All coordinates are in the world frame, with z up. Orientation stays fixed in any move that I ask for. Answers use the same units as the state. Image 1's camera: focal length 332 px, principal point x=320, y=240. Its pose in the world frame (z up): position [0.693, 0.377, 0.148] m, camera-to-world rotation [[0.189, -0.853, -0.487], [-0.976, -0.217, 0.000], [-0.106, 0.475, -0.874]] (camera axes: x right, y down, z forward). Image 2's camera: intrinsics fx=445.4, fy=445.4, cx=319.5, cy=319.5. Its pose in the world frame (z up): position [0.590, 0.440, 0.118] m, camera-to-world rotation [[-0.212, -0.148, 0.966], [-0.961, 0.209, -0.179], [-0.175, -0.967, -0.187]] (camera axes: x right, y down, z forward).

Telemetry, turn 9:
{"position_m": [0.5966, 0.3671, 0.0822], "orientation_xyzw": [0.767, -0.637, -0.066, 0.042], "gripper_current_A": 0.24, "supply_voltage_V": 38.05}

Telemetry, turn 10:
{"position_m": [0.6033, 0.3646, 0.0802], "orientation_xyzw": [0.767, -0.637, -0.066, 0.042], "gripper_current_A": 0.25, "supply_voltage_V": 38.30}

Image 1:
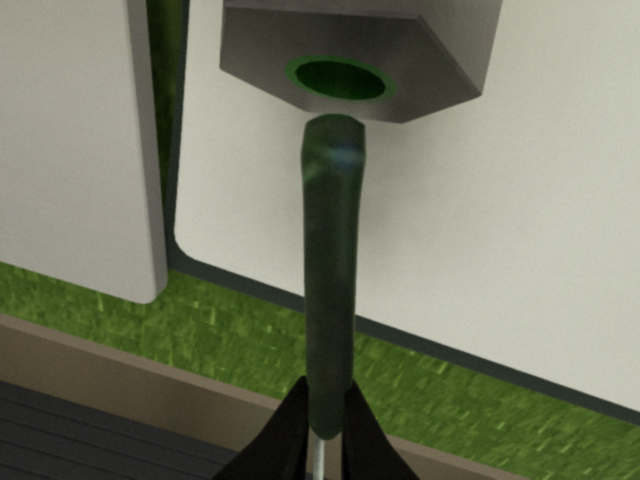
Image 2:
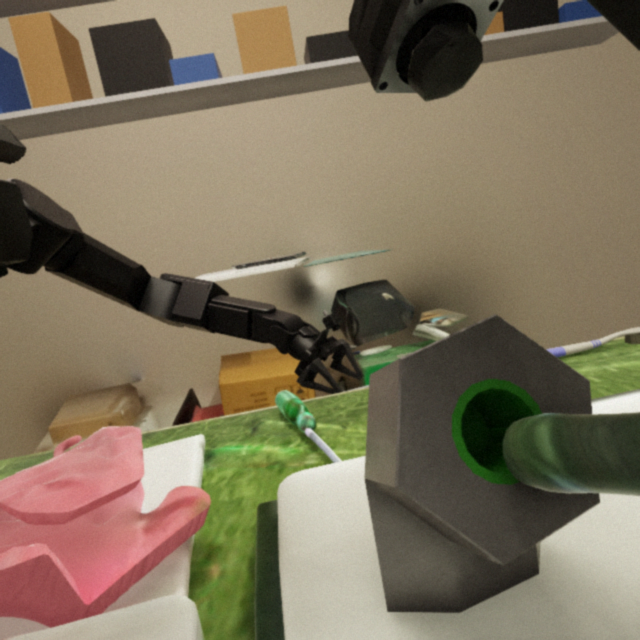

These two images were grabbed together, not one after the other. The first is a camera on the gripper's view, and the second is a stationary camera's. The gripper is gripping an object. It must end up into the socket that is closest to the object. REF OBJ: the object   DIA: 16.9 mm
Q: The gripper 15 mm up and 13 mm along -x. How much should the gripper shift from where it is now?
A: [-0.0130, 0.0000, 0.0150]
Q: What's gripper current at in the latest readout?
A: 0.25 A
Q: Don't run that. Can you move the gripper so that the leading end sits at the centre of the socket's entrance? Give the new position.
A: [0.6117, 0.3648, 0.0824]
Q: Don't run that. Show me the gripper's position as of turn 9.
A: [0.5966, 0.3671, 0.0822]
